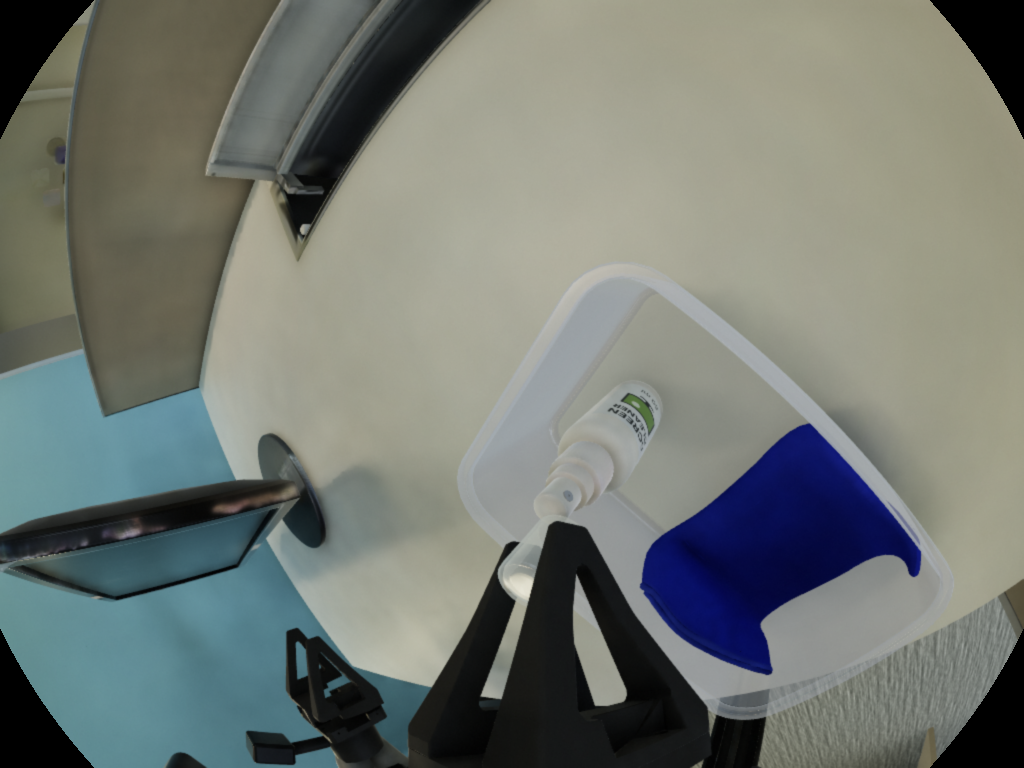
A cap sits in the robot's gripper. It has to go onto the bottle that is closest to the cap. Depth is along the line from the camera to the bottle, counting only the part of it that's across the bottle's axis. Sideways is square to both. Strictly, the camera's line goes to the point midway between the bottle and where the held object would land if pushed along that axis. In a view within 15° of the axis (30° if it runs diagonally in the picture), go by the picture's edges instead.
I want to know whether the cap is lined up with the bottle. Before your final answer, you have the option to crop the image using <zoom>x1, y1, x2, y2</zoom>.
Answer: <zoom>480, 450, 620, 590</zoom>
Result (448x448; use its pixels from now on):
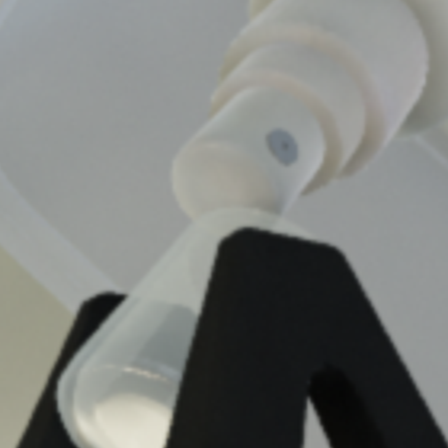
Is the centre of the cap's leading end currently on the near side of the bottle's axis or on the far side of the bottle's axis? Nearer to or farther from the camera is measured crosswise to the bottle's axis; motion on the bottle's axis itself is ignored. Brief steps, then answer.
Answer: Leading end at (266, 282), bottle at (222, 194)
Gap along the axis ≈ 2.4 mm
Pushed straight on, it lands at (275, 271)
Its miss has a component of 27.6 px to the far side
Scale that way ≈ 6.59 px/mm
Offset = 27.6 / 6.59 = 4.2 mm
Final answer: Far side
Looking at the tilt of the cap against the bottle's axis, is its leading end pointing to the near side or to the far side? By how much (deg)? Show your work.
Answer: If it were straight, the cap would be seen about 44° from end-on
It's seen about 47° from end-on
Its rear end leans 47 - 44 = 3° to the far side, so its leading end points to the near side
Final answer: Near side, 3 degrees
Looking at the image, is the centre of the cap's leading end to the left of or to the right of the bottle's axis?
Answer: Right
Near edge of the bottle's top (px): (251, 156)
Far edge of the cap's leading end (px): (224, 329)
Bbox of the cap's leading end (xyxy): [181, 204, 356, 355]
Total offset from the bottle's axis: 11.0 mm
